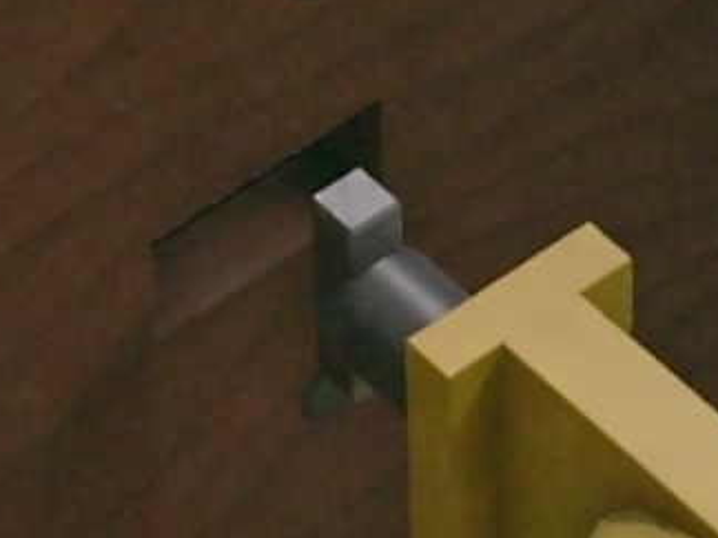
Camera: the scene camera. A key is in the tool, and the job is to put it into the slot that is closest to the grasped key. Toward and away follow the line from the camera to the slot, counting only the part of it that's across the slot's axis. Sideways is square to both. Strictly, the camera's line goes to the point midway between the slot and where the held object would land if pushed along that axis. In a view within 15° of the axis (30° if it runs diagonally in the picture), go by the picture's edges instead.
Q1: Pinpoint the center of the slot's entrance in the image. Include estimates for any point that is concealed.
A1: (267,218)
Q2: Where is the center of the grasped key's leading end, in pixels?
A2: (337,267)
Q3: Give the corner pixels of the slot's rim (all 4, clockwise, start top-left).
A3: (151,243), (379,99), (380,194), (156,336)
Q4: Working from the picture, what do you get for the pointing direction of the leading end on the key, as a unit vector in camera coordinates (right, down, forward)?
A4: [-0.58, -0.58, 0.57]
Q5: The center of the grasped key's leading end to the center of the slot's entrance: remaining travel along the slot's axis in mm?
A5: 7.6 mm
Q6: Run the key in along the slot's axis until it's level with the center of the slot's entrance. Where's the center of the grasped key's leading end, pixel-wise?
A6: (257,195)
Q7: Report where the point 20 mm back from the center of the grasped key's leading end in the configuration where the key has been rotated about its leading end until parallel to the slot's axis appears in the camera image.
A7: (555,465)
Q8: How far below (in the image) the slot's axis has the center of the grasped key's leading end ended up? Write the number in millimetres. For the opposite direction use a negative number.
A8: -0.6
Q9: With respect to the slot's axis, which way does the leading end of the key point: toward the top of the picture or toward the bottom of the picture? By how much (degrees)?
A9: down, 0.3 degrees
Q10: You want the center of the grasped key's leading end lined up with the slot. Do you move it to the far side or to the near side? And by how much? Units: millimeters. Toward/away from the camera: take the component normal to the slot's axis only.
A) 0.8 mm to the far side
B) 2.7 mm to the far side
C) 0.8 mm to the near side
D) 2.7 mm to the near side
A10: B
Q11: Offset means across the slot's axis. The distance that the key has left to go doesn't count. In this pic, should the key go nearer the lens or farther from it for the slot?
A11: Farther
